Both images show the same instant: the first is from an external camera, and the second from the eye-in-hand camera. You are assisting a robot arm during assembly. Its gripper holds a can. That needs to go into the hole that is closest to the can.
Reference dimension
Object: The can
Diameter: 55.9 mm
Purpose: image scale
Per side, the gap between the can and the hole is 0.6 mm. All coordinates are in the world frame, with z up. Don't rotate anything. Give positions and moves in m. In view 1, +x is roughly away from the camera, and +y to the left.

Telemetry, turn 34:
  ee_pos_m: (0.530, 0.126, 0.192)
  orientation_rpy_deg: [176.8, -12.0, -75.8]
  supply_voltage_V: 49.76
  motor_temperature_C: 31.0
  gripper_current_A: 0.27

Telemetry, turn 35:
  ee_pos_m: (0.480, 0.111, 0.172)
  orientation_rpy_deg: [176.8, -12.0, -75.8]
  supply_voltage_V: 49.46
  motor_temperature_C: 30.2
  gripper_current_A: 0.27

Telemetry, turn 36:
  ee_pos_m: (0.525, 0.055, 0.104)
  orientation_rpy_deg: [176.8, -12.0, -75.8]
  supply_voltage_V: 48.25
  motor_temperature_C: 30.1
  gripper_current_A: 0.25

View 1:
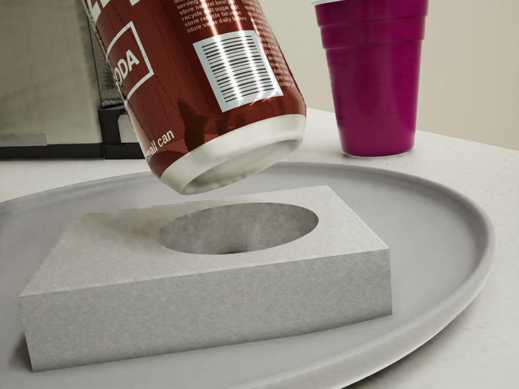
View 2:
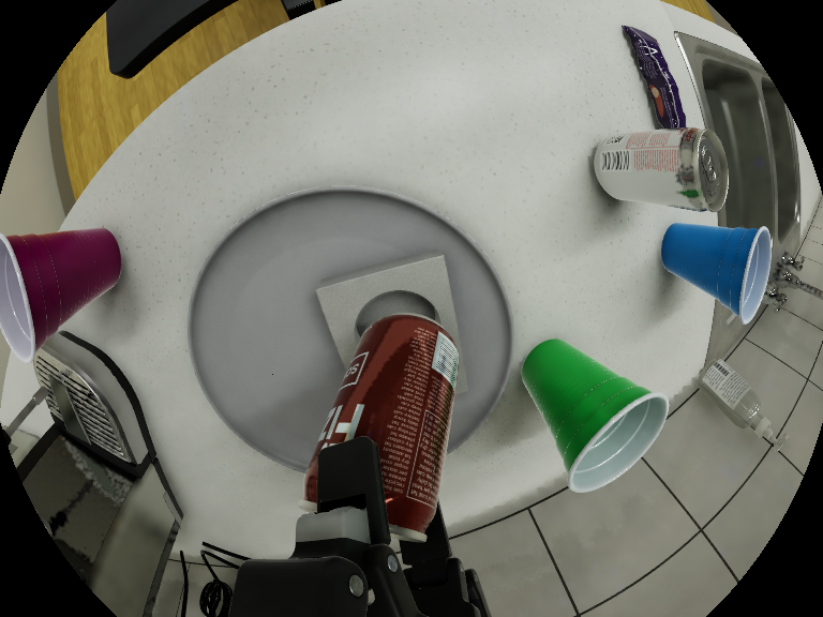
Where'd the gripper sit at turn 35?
(0.480, 0.111, 0.172)

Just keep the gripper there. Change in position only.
(0.000, 0.000, 0.000)

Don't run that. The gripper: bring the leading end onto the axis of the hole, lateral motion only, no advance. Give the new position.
(0.532, 0.058, 0.104)
